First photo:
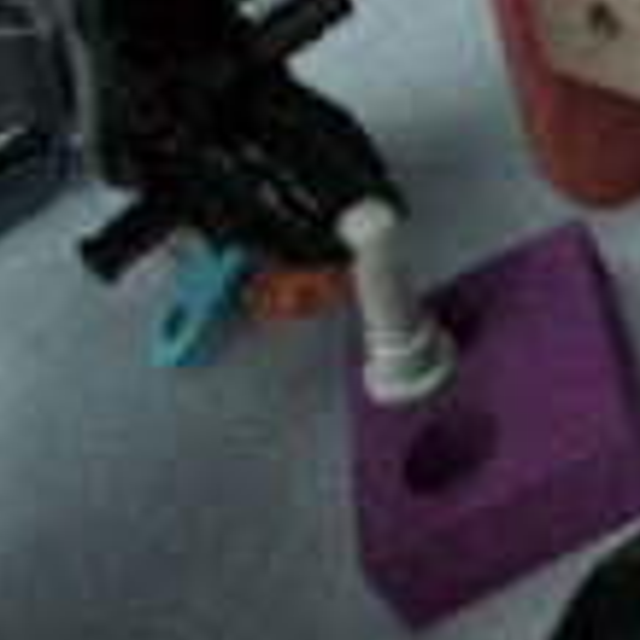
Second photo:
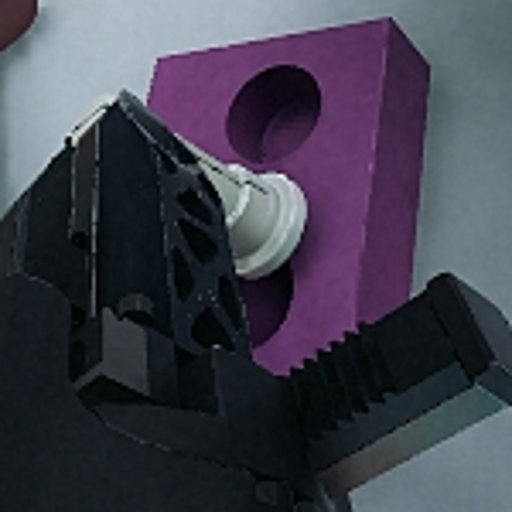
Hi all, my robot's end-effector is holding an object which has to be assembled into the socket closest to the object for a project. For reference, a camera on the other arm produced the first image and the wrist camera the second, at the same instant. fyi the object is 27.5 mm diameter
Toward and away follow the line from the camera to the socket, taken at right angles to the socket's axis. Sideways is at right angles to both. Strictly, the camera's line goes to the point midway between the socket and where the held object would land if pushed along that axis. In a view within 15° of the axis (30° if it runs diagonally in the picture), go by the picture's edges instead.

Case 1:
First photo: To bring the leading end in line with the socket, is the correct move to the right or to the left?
Right
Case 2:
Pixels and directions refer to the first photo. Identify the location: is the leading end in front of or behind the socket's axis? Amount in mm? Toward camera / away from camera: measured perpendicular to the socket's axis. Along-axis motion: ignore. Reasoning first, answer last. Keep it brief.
The first photo: leading end at (413, 373), socket at (436, 337)
The second photo: leading end at (268, 229), socket at (239, 290)
Let g be the gap along the axis, d the offset away from the first photo's camera, and s the offset to the right in the first photo
s ≈ -11.4 mm
In the first photo it looks -4.5 mm out along the axis: 0.84 g + 0.54 d + 0.01 s = -4.5
In the second photo it looks -16.9 mm across the axis (down is positive): 0.85 d + 0.53 s = -16.9
Solving: g = 3.0 mm, d = -12.8 mm
Answer: 12.8 mm in front
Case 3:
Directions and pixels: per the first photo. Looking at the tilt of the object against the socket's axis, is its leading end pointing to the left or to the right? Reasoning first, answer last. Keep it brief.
Leading end at (413, 373)
50 mm back along its center line: (373, 240)
If it were straight, that would be at (330, 244)
The difference has a component of 38.0 px to the right
At about 3.78 px/mm, that's 38.0 / 3.78 = 10.1 mm
Its rear end leans asin(10.1 / 50) = 12° that way, so its leading end points to the left
Answer: Left
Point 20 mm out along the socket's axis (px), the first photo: (406, 288)
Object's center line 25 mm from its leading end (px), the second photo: (197, 186)
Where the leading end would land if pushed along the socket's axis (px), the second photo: (274, 233)
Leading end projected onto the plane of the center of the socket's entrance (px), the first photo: (418, 381)
